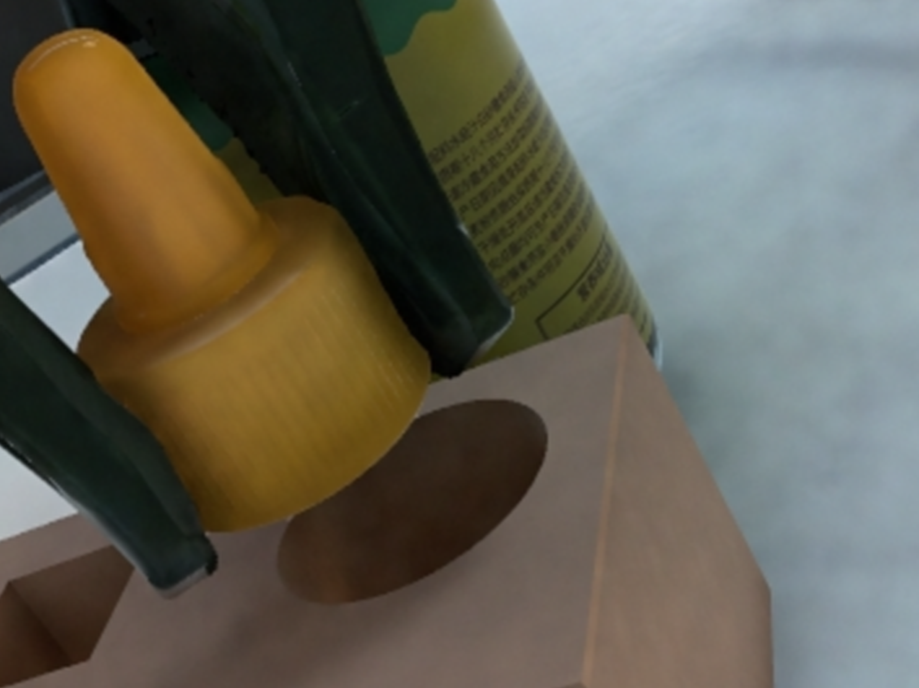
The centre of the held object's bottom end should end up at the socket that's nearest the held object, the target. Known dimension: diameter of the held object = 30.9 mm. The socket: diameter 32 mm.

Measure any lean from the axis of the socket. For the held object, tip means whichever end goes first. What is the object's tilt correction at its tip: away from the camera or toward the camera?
The tip needs 4° toward the camera.
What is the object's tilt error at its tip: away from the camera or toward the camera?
The tip is off by 4° away from the camera.
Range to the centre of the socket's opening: 16.0 cm
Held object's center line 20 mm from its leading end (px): (199, 276)
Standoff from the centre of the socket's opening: 11.4 mm
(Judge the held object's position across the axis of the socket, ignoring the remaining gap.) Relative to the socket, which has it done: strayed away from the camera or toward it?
away
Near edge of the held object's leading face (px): (338, 494)
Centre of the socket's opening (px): (409, 495)
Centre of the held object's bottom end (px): (299, 429)
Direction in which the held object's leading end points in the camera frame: [0.44, 0.76, 0.48]
